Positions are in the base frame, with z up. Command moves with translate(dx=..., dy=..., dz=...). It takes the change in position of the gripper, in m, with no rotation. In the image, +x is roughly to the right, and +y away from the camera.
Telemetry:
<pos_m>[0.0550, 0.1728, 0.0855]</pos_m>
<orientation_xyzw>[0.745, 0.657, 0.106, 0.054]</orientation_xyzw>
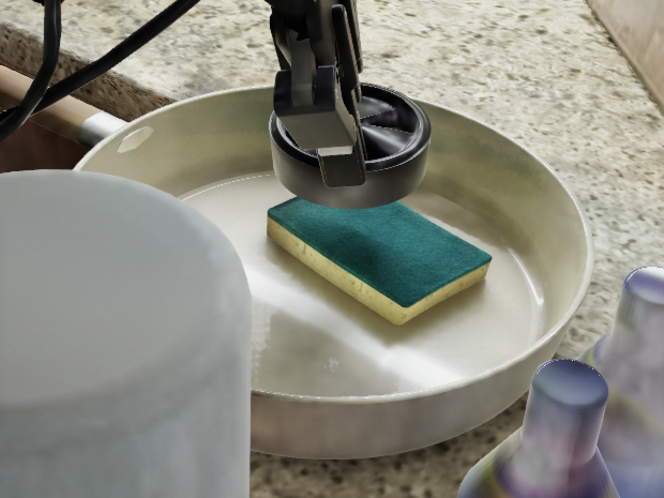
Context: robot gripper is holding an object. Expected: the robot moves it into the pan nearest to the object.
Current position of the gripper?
[0.0550, 0.1728, 0.0855]
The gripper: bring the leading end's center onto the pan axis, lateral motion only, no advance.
translate(dx=-0.0125, dy=-0.0343, dz=0.0000)
